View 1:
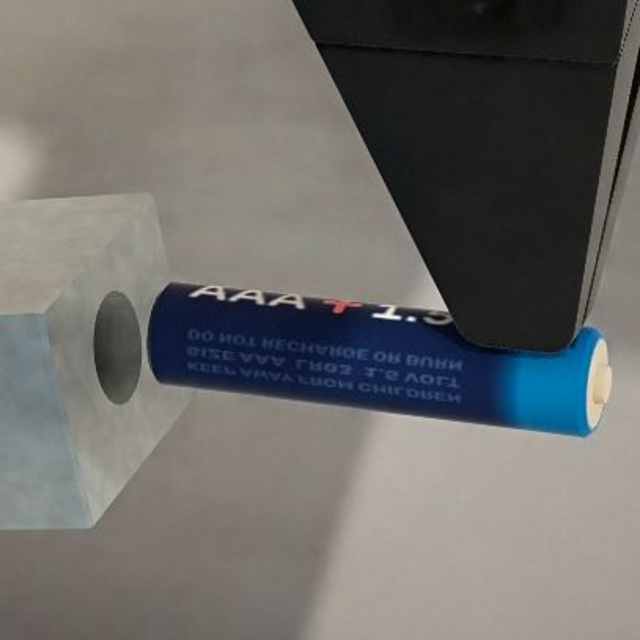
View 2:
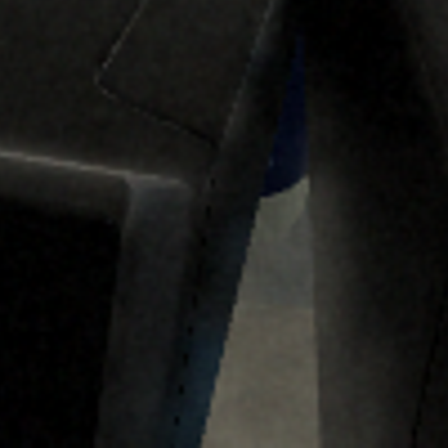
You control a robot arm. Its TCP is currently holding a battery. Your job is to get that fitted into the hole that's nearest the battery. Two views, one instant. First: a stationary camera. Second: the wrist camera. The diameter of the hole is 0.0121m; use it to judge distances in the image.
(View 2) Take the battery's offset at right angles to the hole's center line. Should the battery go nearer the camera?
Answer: No
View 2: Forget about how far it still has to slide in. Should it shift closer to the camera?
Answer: No
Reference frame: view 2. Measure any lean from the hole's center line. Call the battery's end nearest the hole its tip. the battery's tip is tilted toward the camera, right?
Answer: yes
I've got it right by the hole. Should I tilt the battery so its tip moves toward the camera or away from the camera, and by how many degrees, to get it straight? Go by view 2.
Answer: Tip away from the camera, 9°
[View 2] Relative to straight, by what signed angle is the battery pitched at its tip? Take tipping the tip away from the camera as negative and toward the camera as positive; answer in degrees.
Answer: +9°
